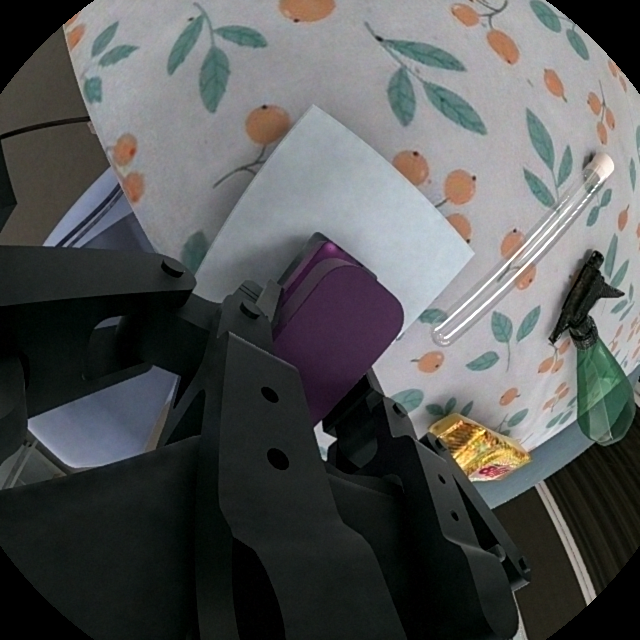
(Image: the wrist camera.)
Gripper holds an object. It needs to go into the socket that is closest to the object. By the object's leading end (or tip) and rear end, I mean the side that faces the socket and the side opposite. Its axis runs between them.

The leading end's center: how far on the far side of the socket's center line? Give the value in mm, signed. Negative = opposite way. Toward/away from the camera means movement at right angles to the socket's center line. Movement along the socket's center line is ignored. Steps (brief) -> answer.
Leading end at (303, 322), socket at (303, 311)
Gap along the axis ≈ 9.3 mm
Pushed straight in, it lands at (302, 312)
Its miss has a component of 1.0 px away from the camera
Scale that way ≈ 1.96 px/mm
Offset = 1.0 / 1.96 = 0.5 mm
Answer: 0.5
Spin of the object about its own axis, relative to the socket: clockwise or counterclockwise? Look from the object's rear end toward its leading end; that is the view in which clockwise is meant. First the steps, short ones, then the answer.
Across its leading end, its midline runs from (260, 376) to (350, 263)
Matched to the socket, that would run from (263, 377) to (348, 261)
So it's rolled about 2° clockwise
Answer: Clockwise
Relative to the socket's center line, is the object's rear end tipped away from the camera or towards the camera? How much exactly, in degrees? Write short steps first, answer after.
If it were straight, the object would be seen about 30° from end-on
It's seen about 19° from end-on
Its rear end leans 30 - 19 = 11° towards the camera, so its leading end points away from the camera
Answer: 11° towards
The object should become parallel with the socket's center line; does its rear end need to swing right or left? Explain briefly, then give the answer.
Leading end at (303, 322)
30 mm back along its center line: (309, 352)
If it were straight, that would be at (304, 368)
The difference has a component of 6.1 px right
At about 3.08 px/mm, that's 6.1 / 3.08 = 2.0 mm
Its rear end leans asin(2.0 / 30) = 4° that way, so its leading end points left
Answer: Left
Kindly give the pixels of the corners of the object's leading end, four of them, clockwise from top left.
(320, 238), (378, 287), (289, 393), (230, 357)
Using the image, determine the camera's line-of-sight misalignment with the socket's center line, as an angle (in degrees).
28
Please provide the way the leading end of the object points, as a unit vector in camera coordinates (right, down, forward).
[-0.13, -0.31, 0.94]
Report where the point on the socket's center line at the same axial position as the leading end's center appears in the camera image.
(303, 321)
